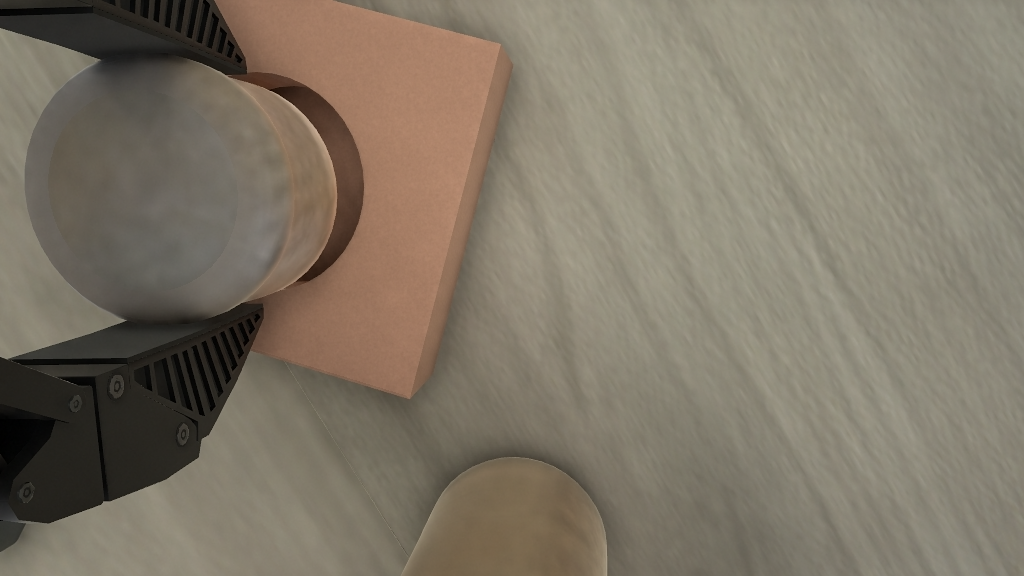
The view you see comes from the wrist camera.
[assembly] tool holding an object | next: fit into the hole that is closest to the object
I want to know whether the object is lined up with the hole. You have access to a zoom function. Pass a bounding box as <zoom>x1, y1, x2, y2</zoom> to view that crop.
<zoom>90, 0, 480, 390</zoom>
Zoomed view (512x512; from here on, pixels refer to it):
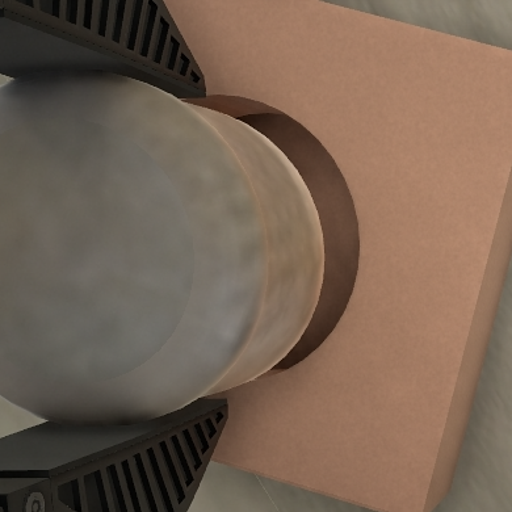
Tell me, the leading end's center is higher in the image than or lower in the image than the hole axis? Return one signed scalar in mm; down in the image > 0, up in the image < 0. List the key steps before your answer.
Leading end at [189, 252], hole at [221, 241]
Gap along the axis ≈ 7.6 mm
Pushed straight in, it lands at [206, 253]
Its miss has a component of 11.7 px down in the image
Scale that way ≈ 4.28 px/mm
Offset = 11.7 / 4.28 = 2.7 mm
=> 2.7
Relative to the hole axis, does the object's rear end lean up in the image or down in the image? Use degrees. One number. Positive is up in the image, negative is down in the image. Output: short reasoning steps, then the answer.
Leading end at [189, 252]
30 mm back along its center line: [112, 252]
If it were straight, that would be at [109, 251]
The difference has a component of 1.4 px down in the image
At about 5.18 px/mm, that's 1.4 / 5.18 = 0.3 mm
Its rear end leans asin(0.3 / 30) = 1° that way, so its leading end points up in the image
=> -1
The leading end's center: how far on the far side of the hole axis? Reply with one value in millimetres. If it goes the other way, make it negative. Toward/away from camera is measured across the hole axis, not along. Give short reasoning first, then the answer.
Leading end at [189, 252], hole at [221, 241]
Gap along the axis ≈ 7.6 mm
Pushed straight in, it lands at [206, 253]
Its miss has a component of 16.1 px away from the camera
Scale that way ≈ 4.03 px/mm
Offset = 16.1 / 4.03 = 4.0 mm
=> 4.0
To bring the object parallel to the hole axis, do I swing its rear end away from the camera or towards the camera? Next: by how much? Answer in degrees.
away, 1°
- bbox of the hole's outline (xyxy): [88, 95, 359, 382]
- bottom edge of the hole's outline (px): [224, 382]
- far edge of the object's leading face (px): [56, 248]
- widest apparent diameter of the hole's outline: 290 px
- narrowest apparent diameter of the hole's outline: 267 px
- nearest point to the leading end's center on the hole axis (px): [205, 241]
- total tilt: 1°
